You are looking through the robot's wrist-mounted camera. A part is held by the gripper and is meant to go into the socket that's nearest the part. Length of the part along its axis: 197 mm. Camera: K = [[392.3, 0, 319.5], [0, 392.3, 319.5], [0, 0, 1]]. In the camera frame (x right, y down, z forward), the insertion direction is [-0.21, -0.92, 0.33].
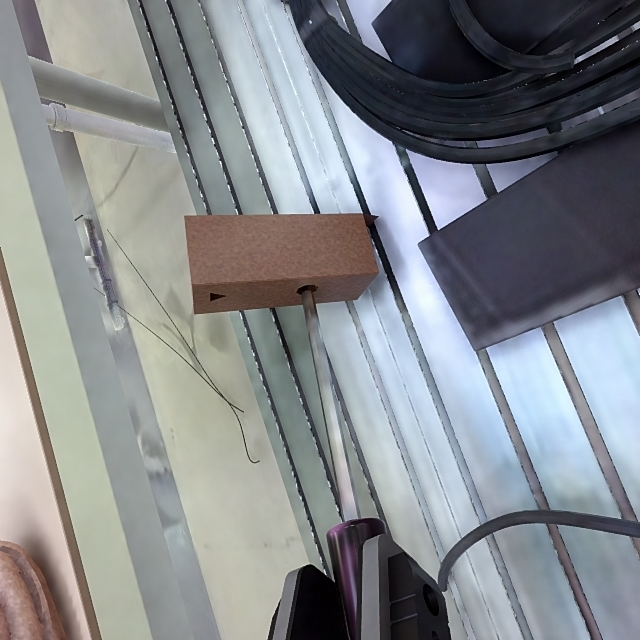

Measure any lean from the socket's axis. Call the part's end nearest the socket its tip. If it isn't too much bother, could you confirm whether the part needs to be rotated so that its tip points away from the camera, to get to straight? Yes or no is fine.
No
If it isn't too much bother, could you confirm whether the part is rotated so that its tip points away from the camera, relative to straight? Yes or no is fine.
Yes
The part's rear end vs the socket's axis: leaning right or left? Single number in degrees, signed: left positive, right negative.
1
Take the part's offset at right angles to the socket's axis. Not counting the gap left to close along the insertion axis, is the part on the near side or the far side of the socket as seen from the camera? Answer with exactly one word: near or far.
far
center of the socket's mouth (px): (307,289)
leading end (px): (307,294)
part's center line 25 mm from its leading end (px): (315,336)
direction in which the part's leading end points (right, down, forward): [-0.17, -0.77, 0.62]
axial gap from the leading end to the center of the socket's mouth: 1.3 mm
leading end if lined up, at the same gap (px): (307,292)
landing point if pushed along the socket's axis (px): (306,292)
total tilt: 19°
